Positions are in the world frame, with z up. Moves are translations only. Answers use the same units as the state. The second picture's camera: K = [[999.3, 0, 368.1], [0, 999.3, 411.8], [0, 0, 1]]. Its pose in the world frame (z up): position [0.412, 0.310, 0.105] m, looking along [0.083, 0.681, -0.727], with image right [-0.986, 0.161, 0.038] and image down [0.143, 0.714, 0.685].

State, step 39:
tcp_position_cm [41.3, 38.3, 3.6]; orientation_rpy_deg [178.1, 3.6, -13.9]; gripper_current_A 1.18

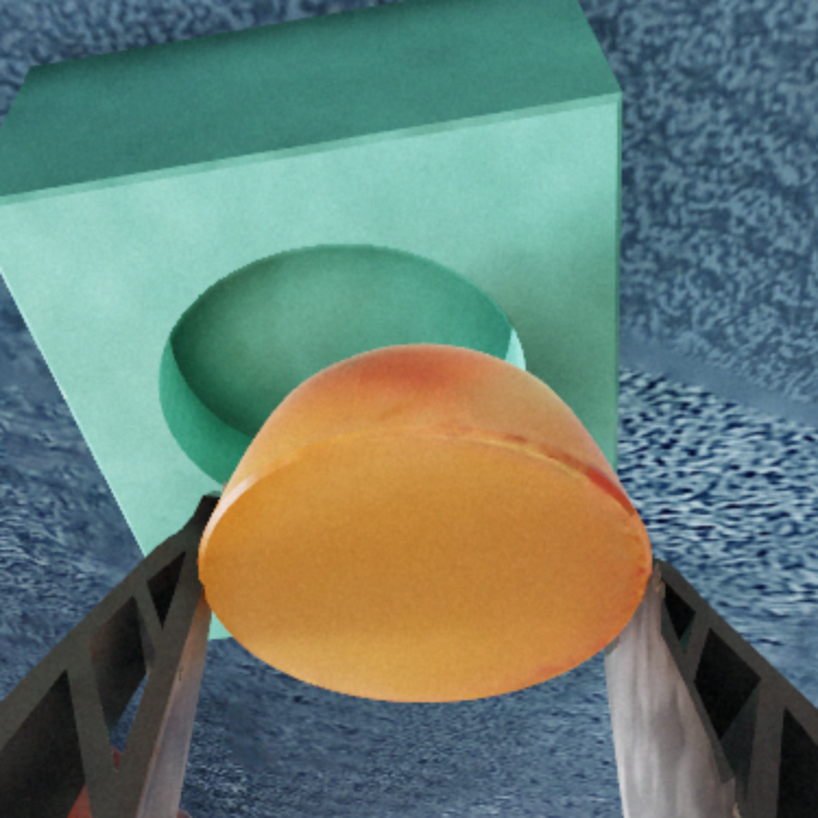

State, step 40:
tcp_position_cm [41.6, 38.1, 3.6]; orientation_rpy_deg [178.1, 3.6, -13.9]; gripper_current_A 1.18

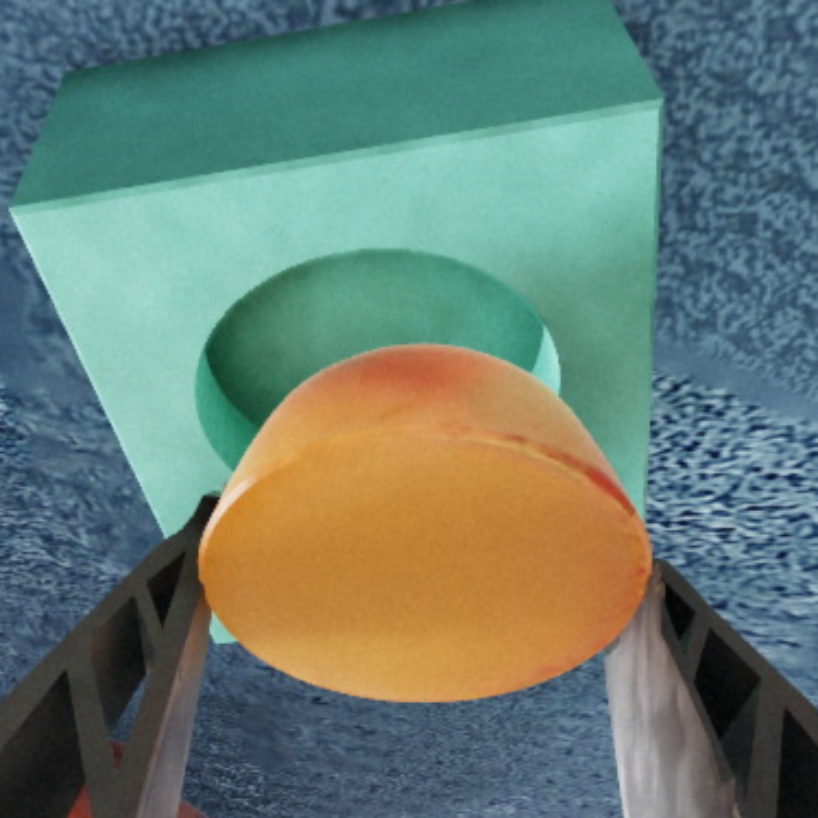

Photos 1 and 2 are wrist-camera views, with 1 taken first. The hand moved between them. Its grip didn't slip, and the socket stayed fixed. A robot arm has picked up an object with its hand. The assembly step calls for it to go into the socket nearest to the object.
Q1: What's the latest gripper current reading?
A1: 1.18 A
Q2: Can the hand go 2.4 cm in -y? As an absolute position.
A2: [41.6, 35.7, 3.6]
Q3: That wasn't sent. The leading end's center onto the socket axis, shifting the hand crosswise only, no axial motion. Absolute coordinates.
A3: [42.0, 38.0, 3.6]
